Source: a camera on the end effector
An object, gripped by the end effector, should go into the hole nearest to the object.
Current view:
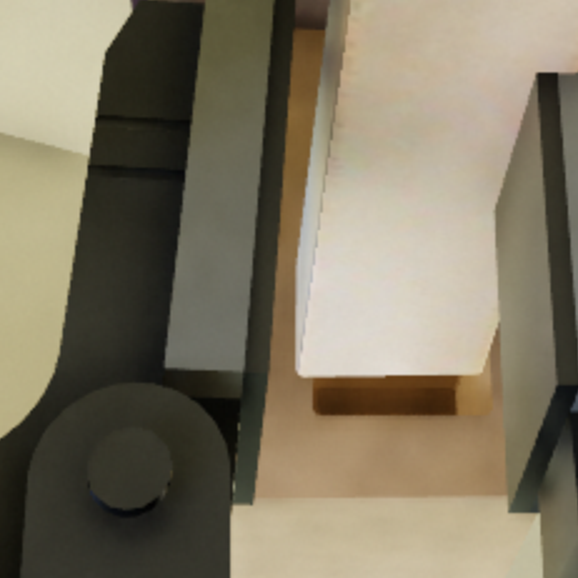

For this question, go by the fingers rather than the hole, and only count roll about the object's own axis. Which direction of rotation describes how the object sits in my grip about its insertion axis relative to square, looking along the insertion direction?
Counterclockwise
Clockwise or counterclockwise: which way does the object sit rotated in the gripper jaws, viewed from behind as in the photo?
Counterclockwise
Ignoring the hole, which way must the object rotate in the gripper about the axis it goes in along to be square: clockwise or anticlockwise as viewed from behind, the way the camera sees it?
clockwise
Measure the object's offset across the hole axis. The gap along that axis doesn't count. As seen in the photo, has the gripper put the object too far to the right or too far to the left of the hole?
It has put it too far to the left.
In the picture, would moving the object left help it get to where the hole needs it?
No
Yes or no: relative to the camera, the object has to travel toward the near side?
No
